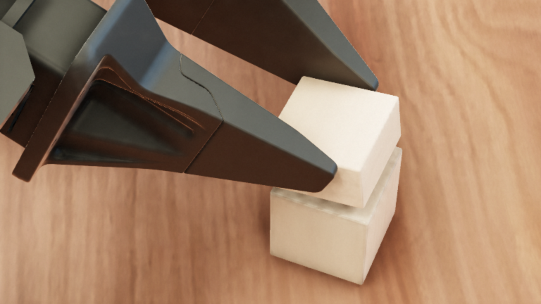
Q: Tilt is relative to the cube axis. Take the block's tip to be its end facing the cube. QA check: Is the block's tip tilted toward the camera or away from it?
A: The tip is tilted 4° toward the camera.

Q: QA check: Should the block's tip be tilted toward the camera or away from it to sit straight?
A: The tip should be tilted 4° away from the camera.

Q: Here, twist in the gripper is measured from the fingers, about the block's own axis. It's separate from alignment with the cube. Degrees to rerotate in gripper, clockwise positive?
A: -2°

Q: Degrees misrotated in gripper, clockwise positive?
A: +2°

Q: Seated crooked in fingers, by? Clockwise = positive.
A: +2°

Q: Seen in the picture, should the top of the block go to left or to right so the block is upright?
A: right

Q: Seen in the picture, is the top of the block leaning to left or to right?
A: left

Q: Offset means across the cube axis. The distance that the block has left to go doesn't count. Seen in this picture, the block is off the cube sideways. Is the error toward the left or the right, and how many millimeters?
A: Toward the left, 0.6 mm
